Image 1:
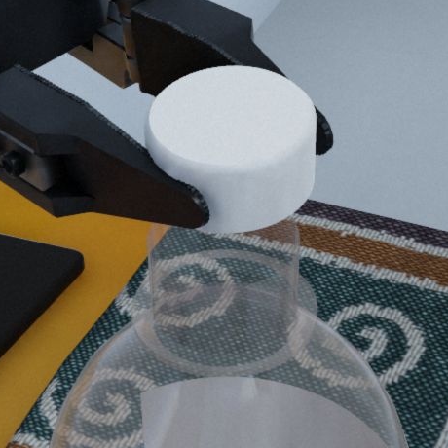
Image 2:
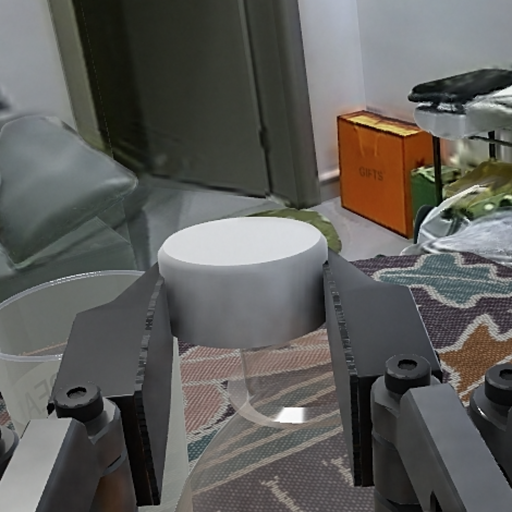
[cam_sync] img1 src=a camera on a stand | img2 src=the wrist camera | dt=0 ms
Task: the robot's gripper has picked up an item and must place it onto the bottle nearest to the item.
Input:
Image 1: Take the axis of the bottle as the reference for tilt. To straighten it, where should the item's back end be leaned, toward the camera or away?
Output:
It should be leaned away from the camera.
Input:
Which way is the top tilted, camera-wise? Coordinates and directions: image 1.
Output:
Toward the camera.
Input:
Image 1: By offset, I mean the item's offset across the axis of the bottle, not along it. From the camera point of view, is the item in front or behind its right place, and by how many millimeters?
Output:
Behind, 14.6 mm
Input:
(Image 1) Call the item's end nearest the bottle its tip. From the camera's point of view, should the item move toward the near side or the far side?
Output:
Toward the near side.
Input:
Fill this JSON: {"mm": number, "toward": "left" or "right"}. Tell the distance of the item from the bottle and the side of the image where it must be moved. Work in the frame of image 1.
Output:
{"mm": 2.0, "toward": "left"}
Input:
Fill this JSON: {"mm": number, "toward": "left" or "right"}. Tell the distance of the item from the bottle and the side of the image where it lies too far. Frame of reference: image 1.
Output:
{"mm": 2.0, "toward": "right"}
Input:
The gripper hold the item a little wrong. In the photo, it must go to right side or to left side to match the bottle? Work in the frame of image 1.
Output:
Left side
